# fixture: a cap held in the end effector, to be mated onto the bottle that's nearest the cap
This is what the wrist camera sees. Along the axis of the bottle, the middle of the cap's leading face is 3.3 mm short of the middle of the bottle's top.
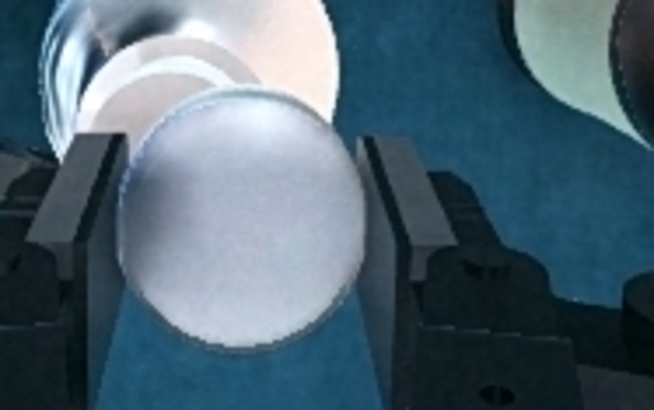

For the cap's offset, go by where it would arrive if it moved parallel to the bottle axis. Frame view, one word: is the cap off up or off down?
down
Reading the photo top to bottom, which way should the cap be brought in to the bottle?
Toward the top
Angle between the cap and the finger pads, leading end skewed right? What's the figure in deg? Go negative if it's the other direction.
0
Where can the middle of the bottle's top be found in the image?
(170, 158)
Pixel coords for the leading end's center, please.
(241, 194)
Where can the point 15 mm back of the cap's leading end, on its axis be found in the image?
(241, 225)
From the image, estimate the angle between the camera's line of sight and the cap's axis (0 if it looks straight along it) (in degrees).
15°
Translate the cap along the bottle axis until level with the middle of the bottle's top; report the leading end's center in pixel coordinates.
(241, 188)
